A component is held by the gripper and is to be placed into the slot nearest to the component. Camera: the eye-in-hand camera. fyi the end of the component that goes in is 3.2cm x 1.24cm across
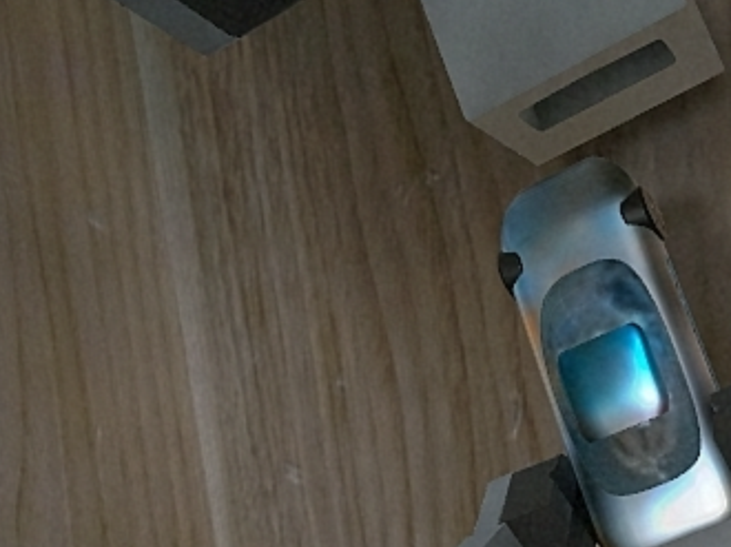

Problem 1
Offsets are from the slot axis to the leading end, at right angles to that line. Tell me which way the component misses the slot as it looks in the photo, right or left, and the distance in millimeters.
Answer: Left, 14 millimeters
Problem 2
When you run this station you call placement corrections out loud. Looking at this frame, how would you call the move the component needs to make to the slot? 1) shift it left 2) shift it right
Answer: 2
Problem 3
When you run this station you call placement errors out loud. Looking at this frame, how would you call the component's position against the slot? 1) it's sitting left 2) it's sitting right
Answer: 1
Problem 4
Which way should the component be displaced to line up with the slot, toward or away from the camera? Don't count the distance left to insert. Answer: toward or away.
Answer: away
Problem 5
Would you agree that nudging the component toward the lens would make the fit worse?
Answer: Yes
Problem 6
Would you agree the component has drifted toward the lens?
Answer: Yes
